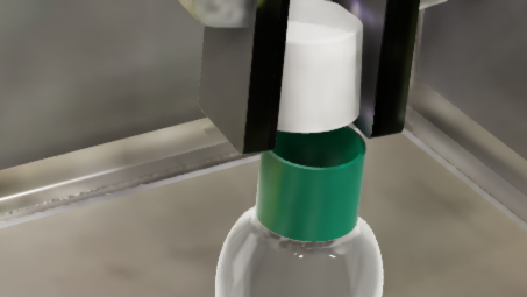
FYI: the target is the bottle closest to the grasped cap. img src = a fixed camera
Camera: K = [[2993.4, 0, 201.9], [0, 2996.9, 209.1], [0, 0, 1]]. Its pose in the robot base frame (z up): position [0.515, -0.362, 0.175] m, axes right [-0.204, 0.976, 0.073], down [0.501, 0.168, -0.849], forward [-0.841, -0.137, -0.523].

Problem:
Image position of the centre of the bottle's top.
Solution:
(314, 142)

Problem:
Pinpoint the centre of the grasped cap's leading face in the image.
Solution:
(300, 109)

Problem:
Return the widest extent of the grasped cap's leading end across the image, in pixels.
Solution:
119 px

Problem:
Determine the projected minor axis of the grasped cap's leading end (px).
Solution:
47 px

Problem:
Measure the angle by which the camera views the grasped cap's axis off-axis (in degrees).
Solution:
67 deg

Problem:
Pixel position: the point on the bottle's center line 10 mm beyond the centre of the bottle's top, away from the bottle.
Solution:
(318, 97)

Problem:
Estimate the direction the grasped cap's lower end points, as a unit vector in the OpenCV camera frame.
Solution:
[-0.02, 0.91, 0.42]

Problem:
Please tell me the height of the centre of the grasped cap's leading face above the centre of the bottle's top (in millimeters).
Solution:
7.0 mm

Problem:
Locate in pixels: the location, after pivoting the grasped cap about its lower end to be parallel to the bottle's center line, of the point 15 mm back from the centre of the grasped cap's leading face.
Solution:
(307, 40)

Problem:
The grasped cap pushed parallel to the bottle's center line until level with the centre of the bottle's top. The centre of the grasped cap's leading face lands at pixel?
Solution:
(297, 141)

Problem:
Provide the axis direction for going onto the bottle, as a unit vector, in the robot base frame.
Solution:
[0.00, 0.00, -1.00]

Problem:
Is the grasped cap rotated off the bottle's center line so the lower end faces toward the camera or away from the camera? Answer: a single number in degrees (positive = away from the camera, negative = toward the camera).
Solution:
-6

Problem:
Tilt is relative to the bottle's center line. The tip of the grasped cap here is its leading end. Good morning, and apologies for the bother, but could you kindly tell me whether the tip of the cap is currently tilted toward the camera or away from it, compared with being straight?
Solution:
Toward

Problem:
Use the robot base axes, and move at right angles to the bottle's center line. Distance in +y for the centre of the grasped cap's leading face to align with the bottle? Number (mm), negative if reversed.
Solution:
3.2

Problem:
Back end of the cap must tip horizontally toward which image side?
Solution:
Right

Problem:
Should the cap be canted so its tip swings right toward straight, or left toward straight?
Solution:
Left

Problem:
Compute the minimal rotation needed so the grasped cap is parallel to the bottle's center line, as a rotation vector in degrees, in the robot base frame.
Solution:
[-4, 6, 0]
